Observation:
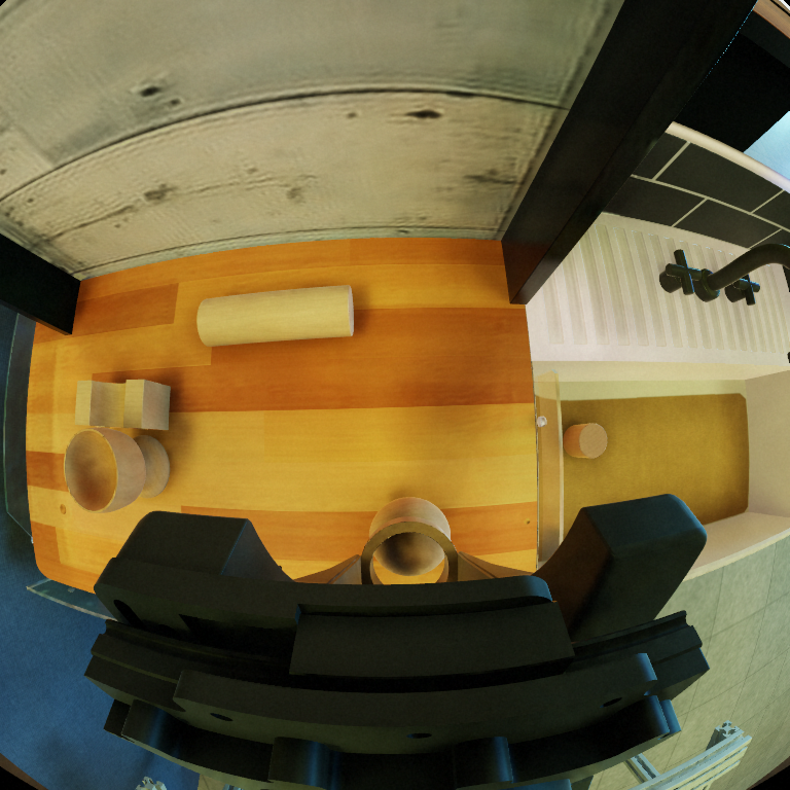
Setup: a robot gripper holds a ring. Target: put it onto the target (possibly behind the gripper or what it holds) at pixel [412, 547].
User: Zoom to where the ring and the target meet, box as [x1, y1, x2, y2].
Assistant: [350, 510, 480, 640]
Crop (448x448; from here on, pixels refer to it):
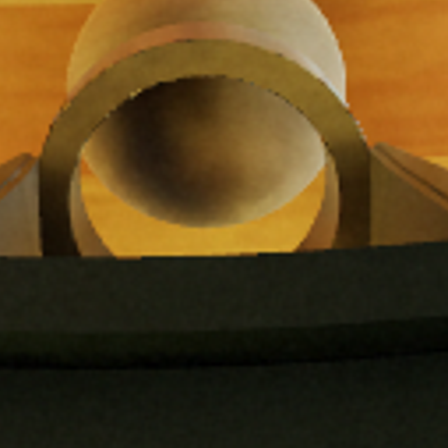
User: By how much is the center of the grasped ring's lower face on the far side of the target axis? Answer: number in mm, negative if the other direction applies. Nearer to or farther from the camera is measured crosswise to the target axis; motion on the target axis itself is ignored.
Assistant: +5.1
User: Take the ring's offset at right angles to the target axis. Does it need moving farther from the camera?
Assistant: No.
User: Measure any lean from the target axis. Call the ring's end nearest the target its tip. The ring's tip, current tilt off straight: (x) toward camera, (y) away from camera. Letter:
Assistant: y
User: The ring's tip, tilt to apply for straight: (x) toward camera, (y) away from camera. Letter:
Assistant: x
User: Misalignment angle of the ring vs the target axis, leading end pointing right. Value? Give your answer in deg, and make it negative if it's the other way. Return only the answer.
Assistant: +1
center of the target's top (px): (213, 128)
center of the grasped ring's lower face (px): (203, 175)
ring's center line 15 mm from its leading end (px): (204, 205)
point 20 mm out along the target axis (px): (223, 175)
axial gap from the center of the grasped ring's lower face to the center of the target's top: 3.2 mm
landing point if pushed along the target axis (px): (201, 167)
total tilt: 4 degrees
